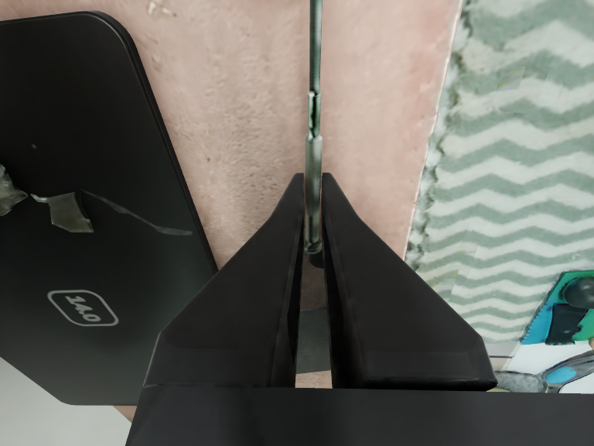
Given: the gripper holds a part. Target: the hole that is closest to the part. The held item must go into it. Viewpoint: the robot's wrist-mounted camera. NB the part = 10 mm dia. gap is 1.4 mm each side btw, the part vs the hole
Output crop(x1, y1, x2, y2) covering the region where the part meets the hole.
crop(230, 160, 370, 300)
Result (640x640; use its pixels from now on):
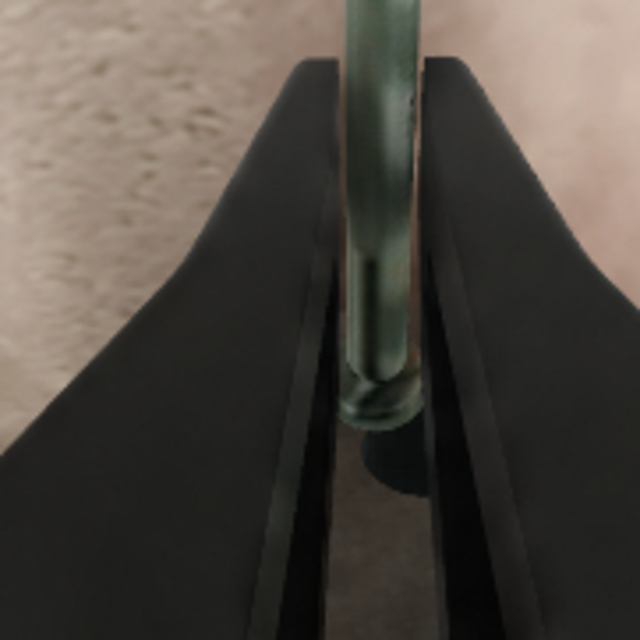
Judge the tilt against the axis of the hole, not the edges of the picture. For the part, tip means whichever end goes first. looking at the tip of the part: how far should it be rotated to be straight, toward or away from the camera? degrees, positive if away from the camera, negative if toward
-12°
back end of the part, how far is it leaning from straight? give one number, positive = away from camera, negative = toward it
-12°
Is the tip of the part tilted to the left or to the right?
The tip is tilted to the right.
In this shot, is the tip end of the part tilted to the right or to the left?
It's tilted to the right.
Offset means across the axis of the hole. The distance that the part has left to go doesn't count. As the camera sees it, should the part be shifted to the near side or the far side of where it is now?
the far side
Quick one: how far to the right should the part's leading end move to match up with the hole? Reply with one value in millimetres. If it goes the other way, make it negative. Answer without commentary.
+5.2
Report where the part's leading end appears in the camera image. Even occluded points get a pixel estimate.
[375, 394]
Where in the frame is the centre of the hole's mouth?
[421, 451]
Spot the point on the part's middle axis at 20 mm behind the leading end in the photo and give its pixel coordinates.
[378, 265]
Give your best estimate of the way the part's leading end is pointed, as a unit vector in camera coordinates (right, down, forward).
[0.03, 0.64, 0.77]
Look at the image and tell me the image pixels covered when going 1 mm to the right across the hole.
9.4
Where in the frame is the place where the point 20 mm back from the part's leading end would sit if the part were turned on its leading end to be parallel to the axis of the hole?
[387, 234]
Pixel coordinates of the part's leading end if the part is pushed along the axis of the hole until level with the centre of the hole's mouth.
[370, 463]
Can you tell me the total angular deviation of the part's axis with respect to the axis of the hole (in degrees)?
12
